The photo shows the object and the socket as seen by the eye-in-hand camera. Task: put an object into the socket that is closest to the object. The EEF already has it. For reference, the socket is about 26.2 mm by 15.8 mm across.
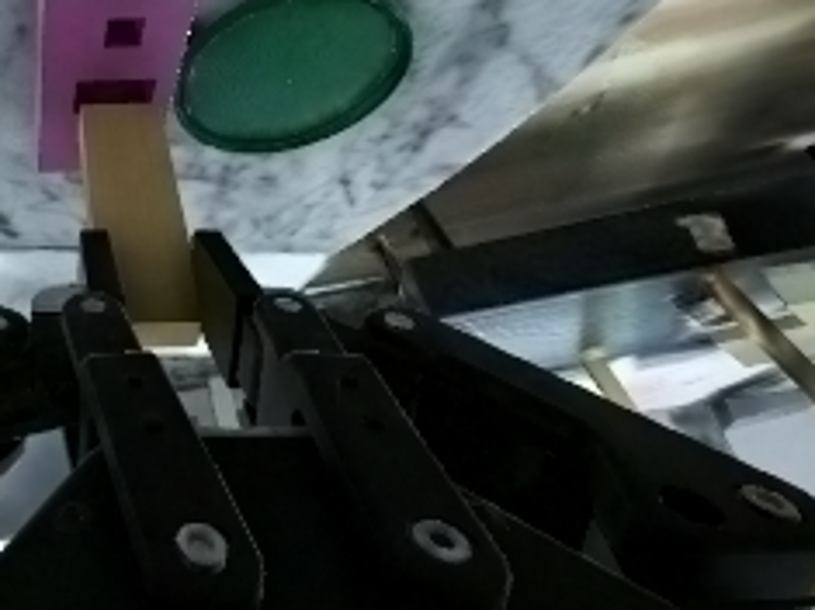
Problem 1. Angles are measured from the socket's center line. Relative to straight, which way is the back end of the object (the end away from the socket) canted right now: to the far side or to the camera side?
Camera side
